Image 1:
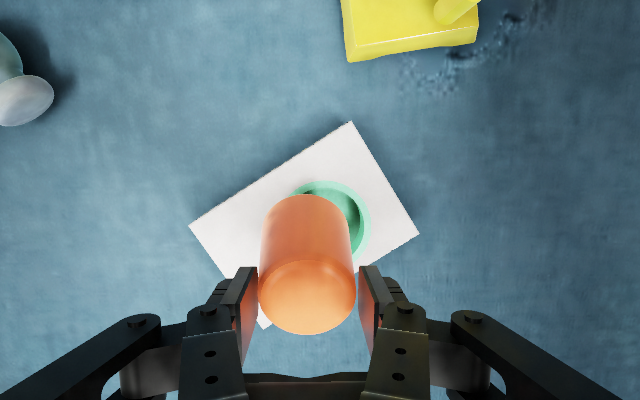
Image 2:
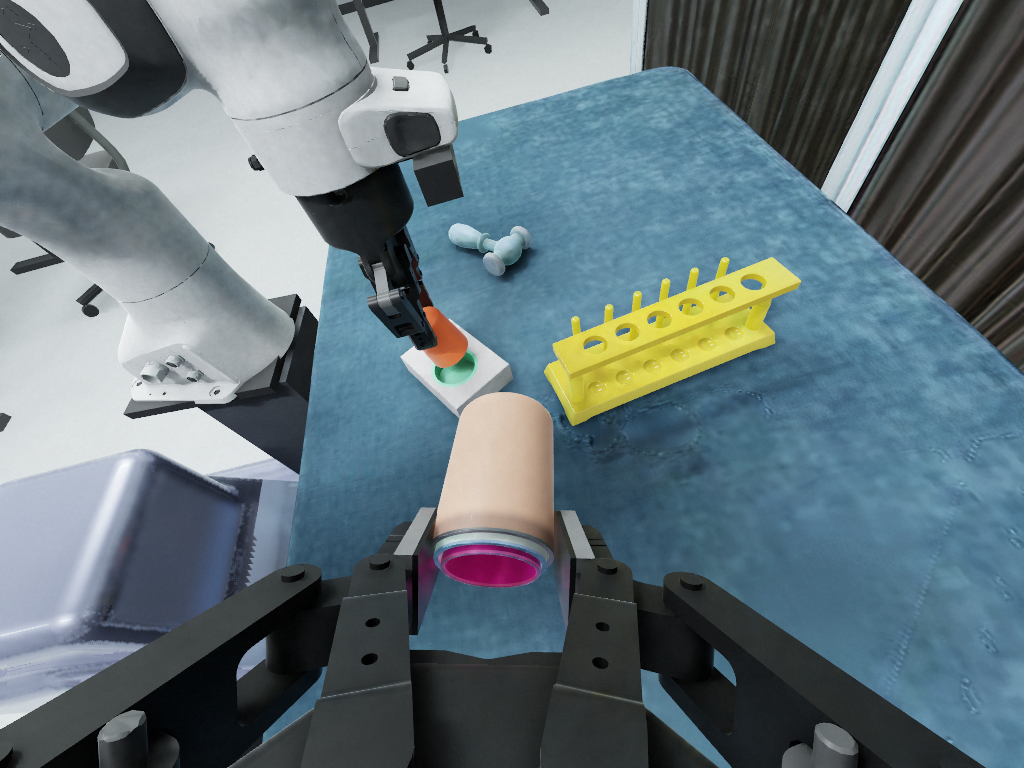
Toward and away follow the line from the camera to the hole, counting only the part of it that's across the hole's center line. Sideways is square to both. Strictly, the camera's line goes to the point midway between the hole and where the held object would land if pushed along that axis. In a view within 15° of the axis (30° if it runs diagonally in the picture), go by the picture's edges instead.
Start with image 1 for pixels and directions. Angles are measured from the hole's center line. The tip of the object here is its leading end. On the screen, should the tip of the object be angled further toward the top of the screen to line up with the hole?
No

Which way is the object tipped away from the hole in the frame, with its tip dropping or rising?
rising

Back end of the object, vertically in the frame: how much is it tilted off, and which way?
15°, down

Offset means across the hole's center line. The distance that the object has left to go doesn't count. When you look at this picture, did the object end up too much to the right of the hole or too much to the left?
left

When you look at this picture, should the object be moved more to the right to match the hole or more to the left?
right

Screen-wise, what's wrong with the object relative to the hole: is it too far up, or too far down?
It's too far up on the screen.
